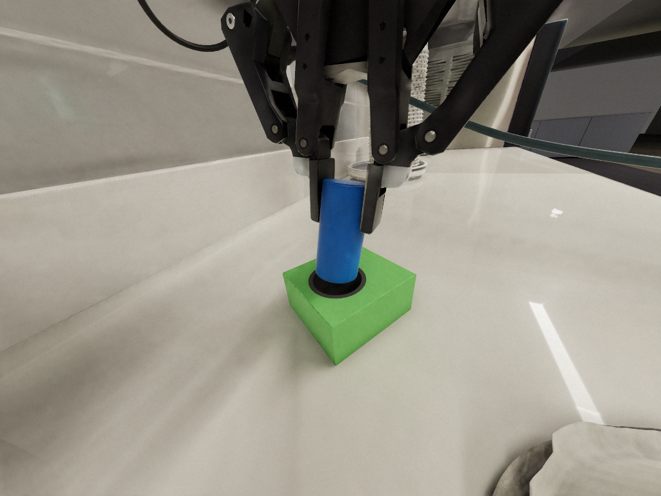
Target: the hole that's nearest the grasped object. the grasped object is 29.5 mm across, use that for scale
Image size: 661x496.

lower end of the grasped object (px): (336, 272)
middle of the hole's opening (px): (337, 278)
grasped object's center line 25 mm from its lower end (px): (340, 239)
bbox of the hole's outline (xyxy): [312, 264, 361, 295]
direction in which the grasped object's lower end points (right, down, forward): [-0.10, 0.91, 0.40]
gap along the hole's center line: 5.2 mm
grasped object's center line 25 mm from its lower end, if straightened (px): (333, 240)
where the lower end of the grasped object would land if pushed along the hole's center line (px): (336, 278)
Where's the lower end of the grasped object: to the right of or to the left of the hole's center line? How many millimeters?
0.3 mm left
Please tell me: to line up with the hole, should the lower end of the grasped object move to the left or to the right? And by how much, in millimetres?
0.3 mm right
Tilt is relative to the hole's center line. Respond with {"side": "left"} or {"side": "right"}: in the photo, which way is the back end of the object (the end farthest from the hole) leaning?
{"side": "right"}
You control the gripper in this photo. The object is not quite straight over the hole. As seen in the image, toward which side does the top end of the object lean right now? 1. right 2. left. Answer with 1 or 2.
1
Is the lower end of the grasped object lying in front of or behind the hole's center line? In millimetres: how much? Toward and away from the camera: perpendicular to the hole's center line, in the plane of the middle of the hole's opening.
0.1 mm behind
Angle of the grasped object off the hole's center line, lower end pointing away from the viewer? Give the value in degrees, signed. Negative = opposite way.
-6
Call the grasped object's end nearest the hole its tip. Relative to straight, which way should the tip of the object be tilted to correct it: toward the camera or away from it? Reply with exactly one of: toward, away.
away
